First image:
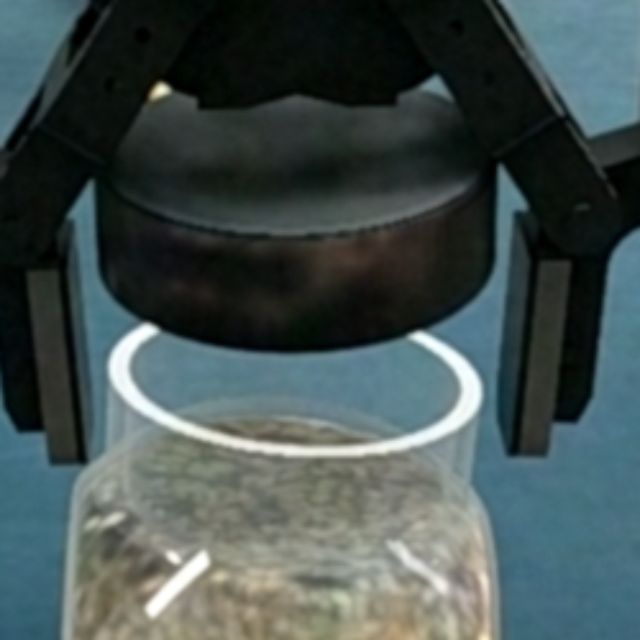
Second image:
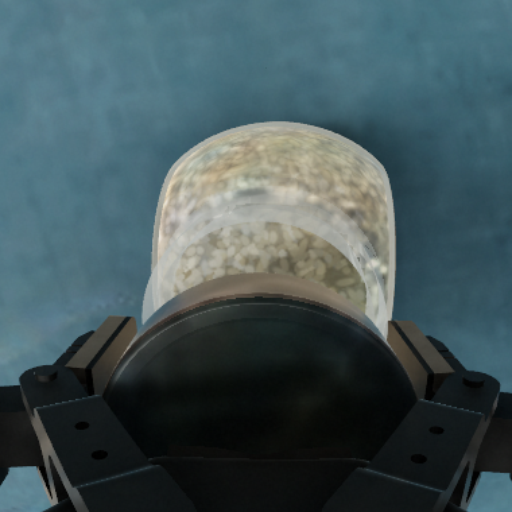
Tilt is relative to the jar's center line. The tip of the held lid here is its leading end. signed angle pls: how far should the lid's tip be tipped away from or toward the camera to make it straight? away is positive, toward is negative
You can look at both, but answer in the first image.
-7°
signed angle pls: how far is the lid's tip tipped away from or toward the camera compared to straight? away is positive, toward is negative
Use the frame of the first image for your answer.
+7°
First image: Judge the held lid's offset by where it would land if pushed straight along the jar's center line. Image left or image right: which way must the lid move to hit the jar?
Image right
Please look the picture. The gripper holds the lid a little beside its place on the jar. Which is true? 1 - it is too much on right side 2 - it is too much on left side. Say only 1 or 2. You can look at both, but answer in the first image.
2
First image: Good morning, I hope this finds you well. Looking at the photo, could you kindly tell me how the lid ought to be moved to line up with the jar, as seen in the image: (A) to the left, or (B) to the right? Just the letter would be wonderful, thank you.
B
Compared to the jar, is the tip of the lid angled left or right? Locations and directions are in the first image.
Right.
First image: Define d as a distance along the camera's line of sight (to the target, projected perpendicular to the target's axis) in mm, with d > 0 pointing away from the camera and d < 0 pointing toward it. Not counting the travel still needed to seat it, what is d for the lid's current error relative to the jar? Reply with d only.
14
